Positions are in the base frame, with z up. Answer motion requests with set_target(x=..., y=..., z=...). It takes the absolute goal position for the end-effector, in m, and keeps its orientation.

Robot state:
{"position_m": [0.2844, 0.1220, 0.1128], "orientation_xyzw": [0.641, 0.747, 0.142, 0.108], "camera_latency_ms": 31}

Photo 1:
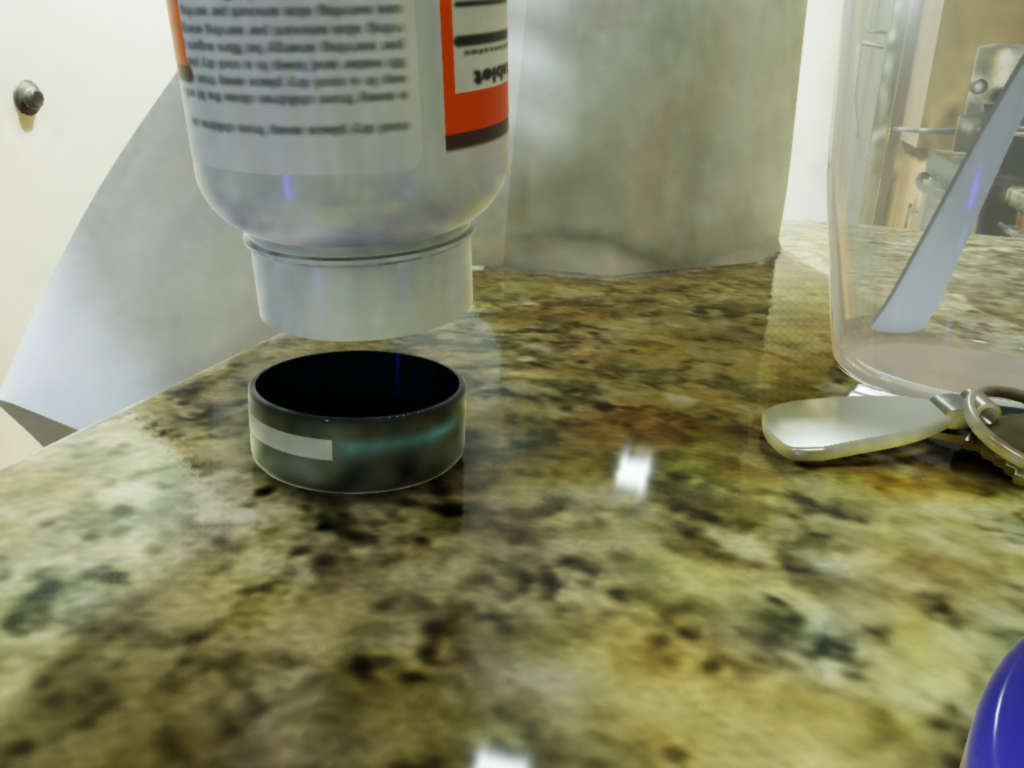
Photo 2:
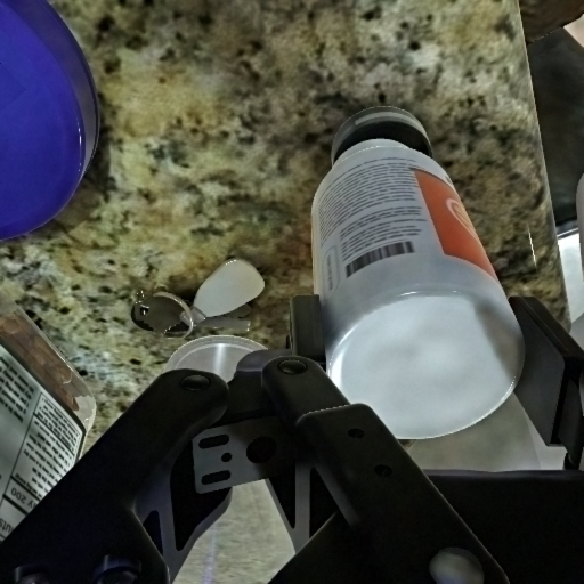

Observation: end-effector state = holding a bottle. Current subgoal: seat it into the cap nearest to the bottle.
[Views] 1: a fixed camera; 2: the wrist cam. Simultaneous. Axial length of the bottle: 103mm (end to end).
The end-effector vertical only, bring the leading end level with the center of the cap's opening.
set_target(x=0.2844, y=0.1220, z=0.0965)
